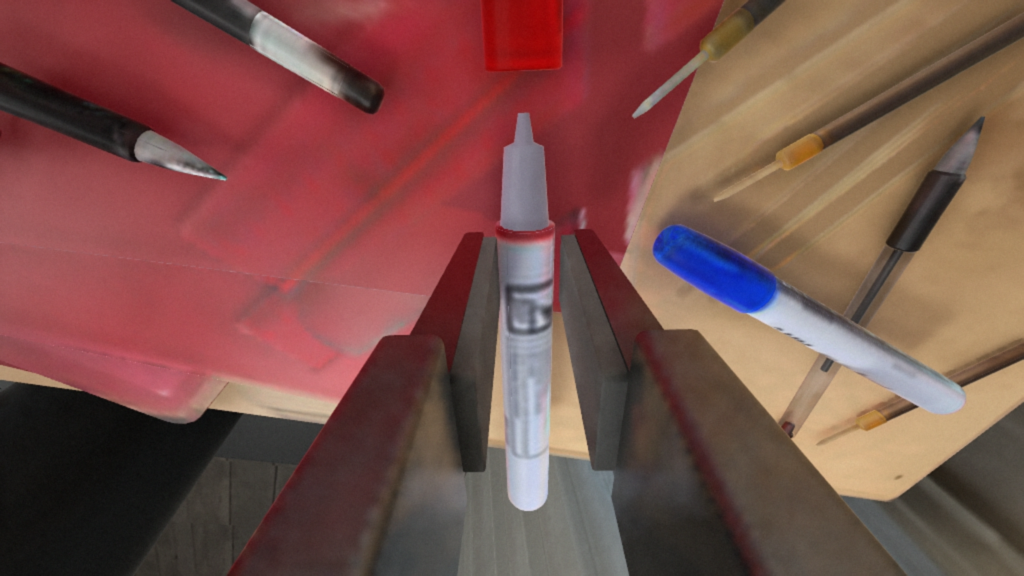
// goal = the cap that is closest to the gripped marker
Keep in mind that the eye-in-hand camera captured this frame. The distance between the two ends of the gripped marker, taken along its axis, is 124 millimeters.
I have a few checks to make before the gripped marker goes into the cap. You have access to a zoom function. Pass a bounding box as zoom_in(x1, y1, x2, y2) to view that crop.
zoom_in(390, 40, 650, 300)
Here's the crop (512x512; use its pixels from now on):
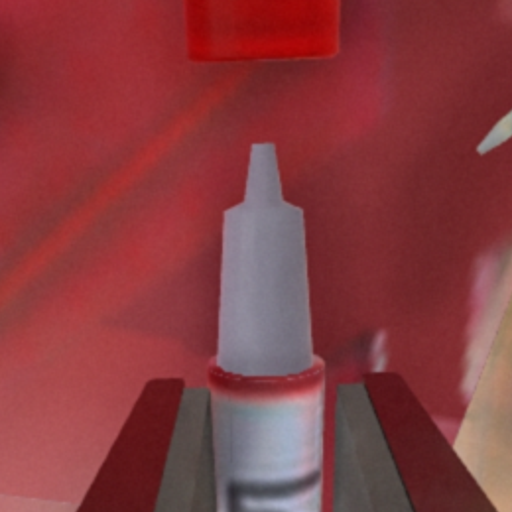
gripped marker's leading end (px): (263, 143)
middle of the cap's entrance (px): (262, 60)
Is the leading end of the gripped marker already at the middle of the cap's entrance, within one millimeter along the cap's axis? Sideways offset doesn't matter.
no
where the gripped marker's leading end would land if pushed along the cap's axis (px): (261, 60)
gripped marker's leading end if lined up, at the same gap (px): (263, 141)
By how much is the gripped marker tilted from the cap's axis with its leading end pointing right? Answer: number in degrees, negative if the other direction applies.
1
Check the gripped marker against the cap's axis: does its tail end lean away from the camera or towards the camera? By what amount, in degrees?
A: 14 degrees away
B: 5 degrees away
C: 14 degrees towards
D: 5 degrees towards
D
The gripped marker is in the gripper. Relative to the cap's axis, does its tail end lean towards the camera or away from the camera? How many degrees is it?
towards, 5 degrees
